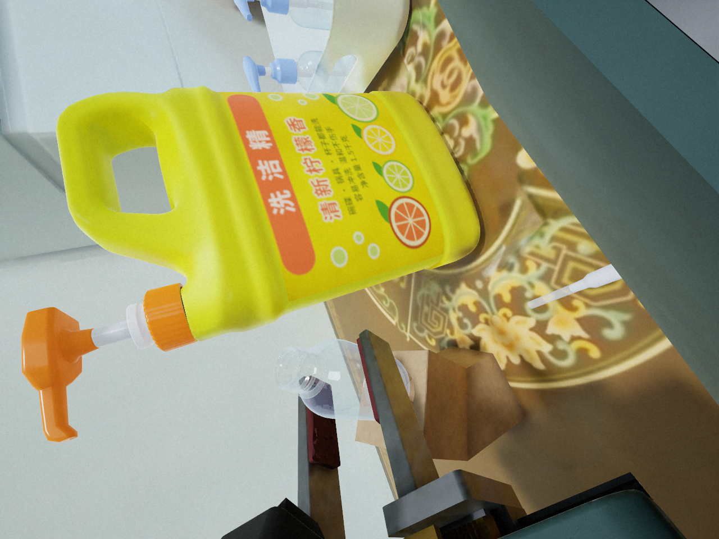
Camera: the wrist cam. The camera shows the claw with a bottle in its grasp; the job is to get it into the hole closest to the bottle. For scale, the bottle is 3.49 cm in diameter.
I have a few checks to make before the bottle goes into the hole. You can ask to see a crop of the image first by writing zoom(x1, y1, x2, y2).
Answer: zoom(200, 210, 470, 480)
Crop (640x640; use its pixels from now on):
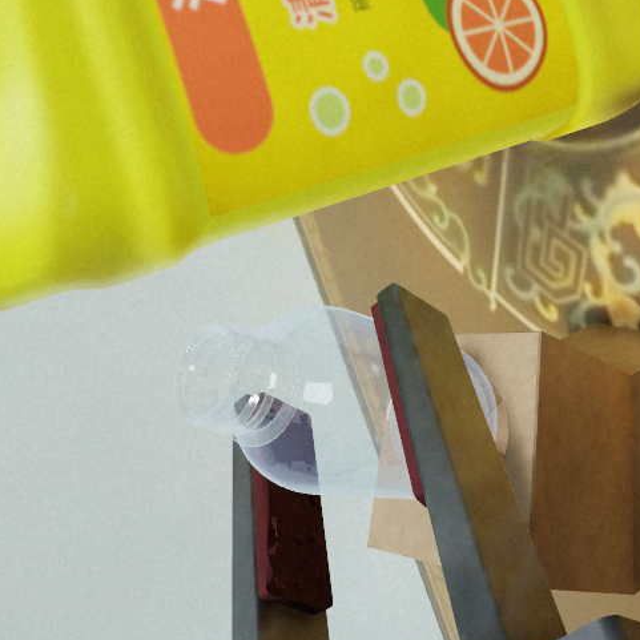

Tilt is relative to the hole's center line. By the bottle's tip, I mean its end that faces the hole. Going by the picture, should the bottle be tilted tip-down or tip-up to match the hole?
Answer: tip-down

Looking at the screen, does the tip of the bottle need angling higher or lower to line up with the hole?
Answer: Lower

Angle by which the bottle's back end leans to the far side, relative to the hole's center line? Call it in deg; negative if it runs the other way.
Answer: -6

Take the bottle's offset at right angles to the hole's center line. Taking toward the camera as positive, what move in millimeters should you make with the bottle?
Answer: -15.6 mm

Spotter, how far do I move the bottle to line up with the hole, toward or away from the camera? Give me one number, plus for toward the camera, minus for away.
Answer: -15.6 mm
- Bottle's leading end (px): [439, 419]
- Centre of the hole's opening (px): [453, 431]
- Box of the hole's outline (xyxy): [405, 366, 508, 503]
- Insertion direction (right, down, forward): [0.67, 0.43, 0.60]
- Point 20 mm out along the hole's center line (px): [408, 418]
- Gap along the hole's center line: 26.2 mm
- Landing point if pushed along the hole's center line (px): [500, 437]
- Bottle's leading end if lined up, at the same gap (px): [392, 414]
